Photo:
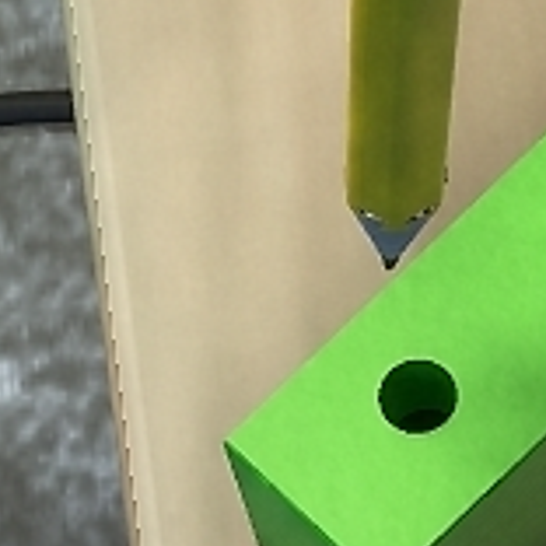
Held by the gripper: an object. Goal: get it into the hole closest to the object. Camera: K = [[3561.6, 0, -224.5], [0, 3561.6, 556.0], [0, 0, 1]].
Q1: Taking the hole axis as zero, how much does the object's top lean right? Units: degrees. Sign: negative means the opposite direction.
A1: +5
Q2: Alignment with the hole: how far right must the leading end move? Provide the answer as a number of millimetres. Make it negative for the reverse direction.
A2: 0
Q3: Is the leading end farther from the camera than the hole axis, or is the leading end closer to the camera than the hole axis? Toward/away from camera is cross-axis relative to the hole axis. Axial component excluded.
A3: Farther
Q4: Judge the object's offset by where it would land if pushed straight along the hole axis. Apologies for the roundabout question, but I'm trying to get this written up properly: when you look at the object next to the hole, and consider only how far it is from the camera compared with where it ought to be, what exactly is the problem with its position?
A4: It's too far from the camera
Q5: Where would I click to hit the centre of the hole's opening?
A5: x=418, y=396
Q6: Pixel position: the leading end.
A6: x=389, y=267
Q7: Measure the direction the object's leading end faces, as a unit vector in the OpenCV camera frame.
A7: [0.14, 0.30, 0.94]
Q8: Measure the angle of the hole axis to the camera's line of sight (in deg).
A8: 20 degrees
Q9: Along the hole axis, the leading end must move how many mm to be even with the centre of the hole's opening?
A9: 14 mm
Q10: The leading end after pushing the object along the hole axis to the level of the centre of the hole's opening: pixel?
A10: x=401, y=330
